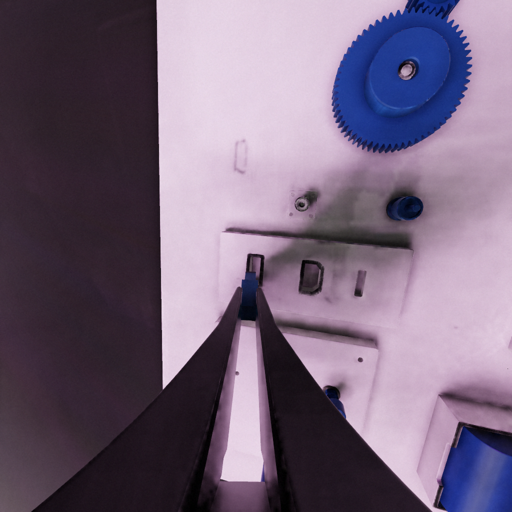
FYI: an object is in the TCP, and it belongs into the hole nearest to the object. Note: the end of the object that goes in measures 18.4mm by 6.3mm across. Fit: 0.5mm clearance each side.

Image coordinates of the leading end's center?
[250, 284]
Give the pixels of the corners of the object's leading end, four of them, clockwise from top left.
[245, 271], [255, 271], [255, 296], [245, 295]
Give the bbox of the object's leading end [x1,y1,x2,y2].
[245, 271, 255, 296]
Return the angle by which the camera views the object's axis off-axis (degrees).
34°
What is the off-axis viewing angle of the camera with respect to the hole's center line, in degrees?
19°
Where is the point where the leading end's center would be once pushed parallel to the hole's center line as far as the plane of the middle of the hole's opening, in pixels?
[253, 279]
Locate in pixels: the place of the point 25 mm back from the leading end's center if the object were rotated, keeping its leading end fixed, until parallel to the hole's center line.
[239, 298]
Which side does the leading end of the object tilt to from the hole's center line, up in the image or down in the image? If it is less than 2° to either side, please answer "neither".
up
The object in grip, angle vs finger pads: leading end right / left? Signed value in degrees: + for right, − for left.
1
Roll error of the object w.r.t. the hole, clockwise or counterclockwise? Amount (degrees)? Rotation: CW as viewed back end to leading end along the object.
counterclockwise, 1°
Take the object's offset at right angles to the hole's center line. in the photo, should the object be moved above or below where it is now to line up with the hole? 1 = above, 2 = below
1
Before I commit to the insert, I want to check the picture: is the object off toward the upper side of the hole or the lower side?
It's off toward the lower side in the picture.
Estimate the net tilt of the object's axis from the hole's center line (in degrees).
19°
